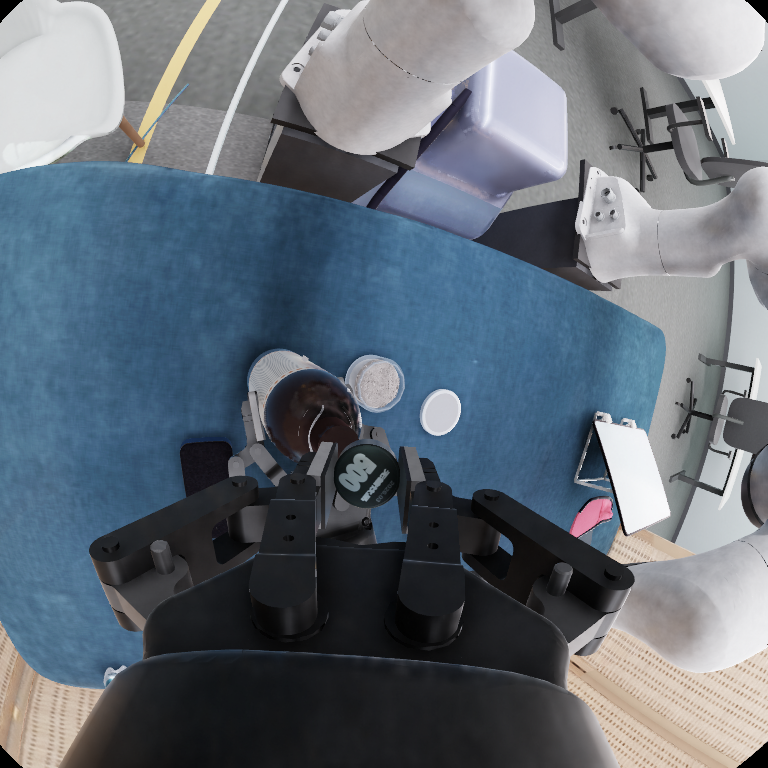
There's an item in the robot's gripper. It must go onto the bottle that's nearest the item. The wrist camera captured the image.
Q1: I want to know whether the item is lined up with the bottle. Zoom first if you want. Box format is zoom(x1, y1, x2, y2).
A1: zoom(270, 400, 390, 520)
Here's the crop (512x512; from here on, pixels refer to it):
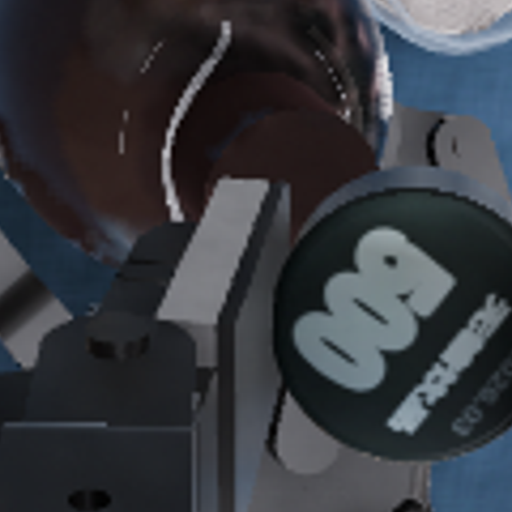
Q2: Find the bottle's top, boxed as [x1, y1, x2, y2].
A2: [203, 108, 381, 284]
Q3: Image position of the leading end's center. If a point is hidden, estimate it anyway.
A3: [416, 294]
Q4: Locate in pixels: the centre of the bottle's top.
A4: [294, 198]
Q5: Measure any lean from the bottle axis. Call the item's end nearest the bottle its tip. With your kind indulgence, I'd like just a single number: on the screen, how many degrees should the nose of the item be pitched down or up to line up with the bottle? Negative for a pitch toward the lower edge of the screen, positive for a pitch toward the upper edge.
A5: +12.7°
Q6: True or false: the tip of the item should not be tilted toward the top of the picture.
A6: False
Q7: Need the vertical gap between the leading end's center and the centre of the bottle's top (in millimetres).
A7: 37 mm
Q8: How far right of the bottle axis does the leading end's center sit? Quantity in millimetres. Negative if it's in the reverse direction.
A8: 1
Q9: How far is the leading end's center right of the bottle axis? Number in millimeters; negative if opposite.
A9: 1
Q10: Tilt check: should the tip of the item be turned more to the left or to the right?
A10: left
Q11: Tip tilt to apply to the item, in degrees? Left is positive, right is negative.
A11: +24.2°
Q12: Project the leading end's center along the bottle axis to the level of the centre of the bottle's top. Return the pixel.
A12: [297, 177]
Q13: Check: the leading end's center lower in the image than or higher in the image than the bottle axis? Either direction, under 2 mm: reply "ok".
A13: higher
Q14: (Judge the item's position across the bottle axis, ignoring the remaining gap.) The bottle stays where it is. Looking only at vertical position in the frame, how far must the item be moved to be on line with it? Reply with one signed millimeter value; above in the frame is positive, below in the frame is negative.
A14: -3 mm
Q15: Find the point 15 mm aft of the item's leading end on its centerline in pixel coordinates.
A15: [413, 329]
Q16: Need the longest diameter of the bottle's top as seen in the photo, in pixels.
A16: 188 px
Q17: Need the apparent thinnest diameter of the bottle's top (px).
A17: 164 px
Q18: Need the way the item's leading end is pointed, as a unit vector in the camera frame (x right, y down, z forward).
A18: [-0.03, 0.00, 1.00]
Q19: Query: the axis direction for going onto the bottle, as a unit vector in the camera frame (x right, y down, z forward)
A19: [-0.44, -0.20, 0.87]
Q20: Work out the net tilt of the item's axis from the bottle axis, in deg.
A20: 27.7°
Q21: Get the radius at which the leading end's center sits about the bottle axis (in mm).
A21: 3 mm
